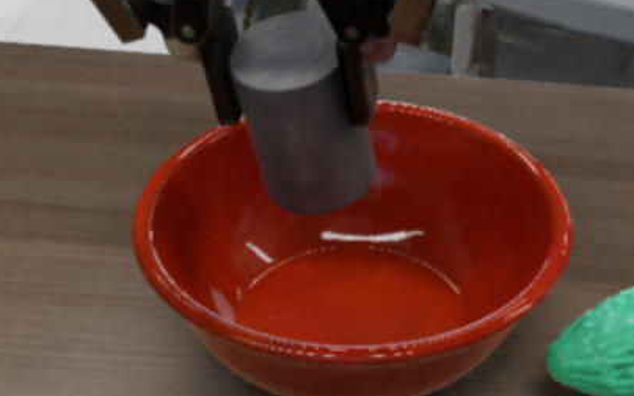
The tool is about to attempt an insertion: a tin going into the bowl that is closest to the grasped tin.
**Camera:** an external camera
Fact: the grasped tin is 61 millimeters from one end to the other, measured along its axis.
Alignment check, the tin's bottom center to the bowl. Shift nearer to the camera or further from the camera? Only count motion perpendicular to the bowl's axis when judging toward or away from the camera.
nearer

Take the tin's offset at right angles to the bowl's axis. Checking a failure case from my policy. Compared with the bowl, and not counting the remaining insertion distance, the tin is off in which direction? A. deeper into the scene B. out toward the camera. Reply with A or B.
A

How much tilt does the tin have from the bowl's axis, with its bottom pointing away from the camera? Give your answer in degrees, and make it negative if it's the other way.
+10

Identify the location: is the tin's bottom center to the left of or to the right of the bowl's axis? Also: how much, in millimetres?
left, 13 mm

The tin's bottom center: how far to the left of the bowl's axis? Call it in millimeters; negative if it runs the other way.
+13

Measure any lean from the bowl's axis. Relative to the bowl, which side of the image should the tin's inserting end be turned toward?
Left

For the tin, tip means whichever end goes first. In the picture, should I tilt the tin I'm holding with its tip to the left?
Yes

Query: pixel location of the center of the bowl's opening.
(355, 207)

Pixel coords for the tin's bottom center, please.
(320, 174)

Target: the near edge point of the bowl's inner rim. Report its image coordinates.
(356, 344)

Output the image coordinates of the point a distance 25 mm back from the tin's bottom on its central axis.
(308, 124)

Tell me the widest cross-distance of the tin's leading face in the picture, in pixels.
114 px

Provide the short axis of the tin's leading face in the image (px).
79 px

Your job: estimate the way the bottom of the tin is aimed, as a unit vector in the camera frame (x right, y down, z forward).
[0.12, 0.78, 0.61]

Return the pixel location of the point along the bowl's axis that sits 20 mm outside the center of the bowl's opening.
(356, 161)

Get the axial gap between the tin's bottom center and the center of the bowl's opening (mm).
7 mm

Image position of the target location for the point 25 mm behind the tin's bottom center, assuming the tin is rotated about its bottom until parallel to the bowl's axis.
(320, 116)

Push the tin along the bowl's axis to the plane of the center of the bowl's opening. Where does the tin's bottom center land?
(320, 190)
